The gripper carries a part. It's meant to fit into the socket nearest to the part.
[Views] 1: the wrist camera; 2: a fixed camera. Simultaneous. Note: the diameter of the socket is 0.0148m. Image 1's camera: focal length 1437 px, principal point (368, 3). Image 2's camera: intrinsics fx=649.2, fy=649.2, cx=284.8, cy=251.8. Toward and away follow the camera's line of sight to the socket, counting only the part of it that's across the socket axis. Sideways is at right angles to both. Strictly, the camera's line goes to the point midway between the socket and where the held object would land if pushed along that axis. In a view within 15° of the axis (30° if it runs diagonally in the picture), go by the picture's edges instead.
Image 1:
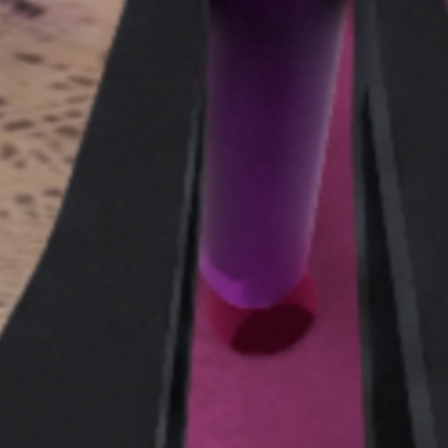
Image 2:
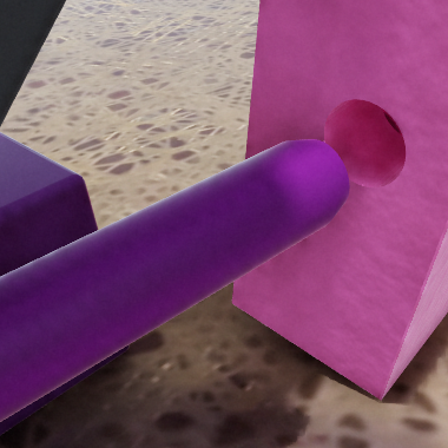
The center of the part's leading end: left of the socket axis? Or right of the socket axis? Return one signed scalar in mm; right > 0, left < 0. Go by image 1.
0.3
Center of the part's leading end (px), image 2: (321, 175)
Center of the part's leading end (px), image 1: (252, 266)
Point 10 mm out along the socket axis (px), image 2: (328, 172)
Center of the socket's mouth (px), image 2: (363, 145)
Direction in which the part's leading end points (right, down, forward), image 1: [-0.10, 0.56, 0.82]
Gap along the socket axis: 11.4 mm

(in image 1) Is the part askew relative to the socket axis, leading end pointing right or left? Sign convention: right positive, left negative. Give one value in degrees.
-9.4
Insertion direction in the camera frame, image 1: [0.08, 0.56, 0.82]
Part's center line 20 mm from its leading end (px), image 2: (214, 232)

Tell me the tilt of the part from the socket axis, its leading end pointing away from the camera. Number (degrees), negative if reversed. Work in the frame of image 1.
3.8
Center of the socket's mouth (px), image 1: (262, 302)
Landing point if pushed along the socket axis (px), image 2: (361, 143)
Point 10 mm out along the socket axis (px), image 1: (251, 270)
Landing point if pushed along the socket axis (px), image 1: (264, 302)
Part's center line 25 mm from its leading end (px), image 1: (260, 175)

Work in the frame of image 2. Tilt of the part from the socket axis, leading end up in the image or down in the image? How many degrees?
7.7 degrees down

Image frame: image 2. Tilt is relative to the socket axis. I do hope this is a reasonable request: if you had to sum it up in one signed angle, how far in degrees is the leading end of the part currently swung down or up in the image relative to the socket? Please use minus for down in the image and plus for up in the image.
-7.7°
